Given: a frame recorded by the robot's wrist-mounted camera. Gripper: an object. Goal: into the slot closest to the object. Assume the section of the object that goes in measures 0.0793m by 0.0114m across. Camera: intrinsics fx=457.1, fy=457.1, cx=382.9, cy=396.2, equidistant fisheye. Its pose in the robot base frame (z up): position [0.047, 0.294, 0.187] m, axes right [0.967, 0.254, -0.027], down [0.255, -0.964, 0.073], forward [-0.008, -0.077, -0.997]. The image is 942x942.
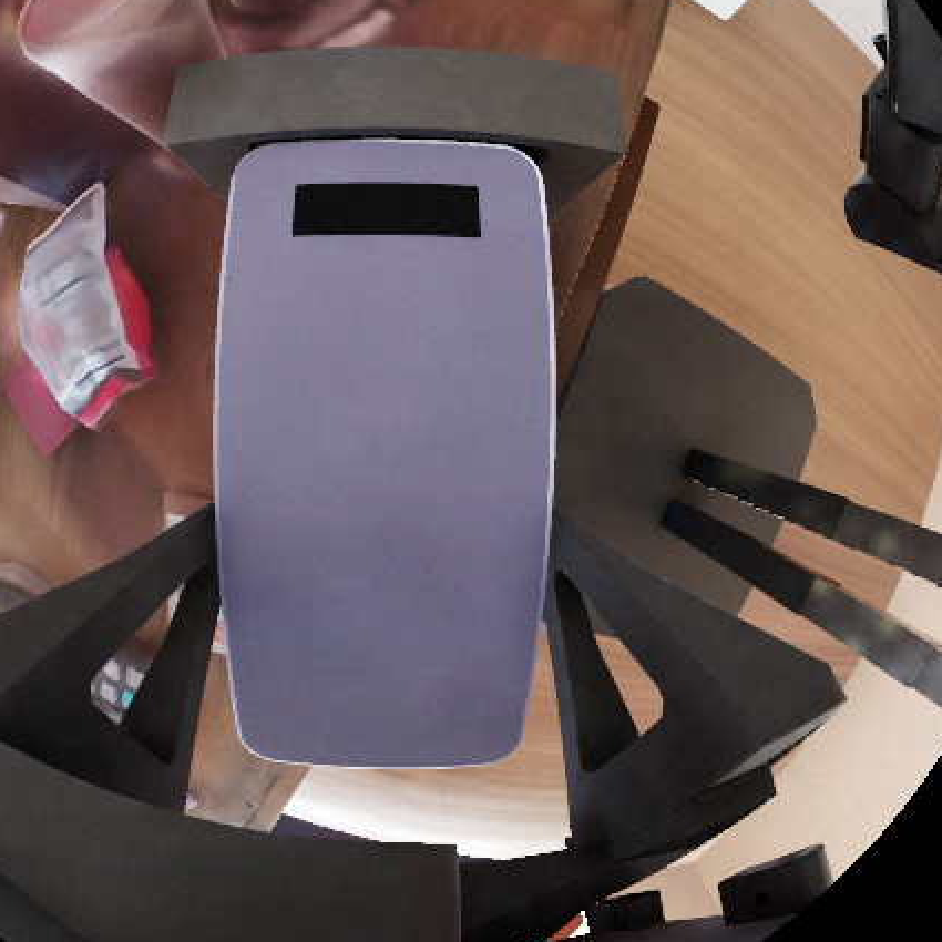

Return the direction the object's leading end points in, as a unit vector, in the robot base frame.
[-0.24, 0.96, -0.10]

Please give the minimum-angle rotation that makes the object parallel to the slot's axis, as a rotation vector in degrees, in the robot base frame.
[5, 1, -1]

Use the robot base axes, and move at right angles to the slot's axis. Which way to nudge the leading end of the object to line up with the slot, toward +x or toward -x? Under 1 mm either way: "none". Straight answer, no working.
+x

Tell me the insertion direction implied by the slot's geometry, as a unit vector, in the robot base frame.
[-0.23, 0.97, 0.00]

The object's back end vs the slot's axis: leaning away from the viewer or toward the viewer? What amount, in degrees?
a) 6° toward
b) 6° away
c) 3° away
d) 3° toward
a

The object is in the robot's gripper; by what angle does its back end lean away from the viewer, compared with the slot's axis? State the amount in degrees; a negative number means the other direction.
-6

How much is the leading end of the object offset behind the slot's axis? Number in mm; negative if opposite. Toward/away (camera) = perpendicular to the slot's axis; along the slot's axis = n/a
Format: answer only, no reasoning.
-4

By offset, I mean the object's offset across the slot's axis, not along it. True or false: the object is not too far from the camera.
True
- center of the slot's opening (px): (399, 147)
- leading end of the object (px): (387, 147)
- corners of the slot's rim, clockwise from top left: (244, 142), (554, 148), (539, 167), (258, 162)
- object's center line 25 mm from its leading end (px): (386, 232)
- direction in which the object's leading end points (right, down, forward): [0.01, -1.00, 0.03]
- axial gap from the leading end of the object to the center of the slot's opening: 2 mm
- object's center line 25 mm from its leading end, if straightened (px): (385, 236)
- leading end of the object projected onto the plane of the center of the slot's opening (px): (387, 141)
